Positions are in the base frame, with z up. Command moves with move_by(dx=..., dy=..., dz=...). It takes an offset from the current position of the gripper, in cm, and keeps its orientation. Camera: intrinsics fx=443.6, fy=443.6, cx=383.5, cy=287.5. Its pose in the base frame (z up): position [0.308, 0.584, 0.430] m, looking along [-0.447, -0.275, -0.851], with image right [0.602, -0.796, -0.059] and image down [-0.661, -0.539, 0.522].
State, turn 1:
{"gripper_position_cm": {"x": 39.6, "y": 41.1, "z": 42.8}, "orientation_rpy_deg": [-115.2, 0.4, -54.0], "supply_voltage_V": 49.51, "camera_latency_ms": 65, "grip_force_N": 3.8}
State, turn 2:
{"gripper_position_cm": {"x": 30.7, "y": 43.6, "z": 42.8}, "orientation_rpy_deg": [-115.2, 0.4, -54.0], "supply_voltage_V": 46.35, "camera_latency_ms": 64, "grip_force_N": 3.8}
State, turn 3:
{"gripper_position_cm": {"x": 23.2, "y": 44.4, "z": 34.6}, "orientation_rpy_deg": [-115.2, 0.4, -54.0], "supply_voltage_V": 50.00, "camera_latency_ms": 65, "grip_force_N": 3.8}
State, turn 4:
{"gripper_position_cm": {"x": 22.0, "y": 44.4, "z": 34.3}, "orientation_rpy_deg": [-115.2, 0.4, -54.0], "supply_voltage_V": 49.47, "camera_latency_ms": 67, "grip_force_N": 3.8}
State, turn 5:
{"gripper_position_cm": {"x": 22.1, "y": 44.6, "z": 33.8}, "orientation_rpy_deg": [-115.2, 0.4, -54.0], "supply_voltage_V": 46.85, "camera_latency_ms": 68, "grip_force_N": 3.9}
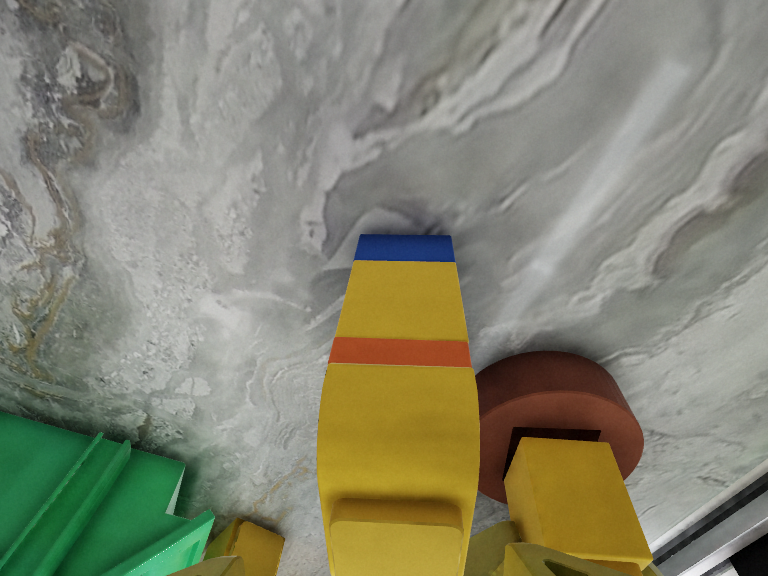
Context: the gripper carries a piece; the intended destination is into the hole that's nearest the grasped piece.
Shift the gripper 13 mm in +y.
move_by(dx=0.0, dy=1.3, dz=0.0)
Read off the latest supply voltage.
46.85 V
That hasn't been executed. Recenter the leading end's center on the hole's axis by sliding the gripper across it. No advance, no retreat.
move_by(dx=-0.2, dy=-0.1, dz=0.0)
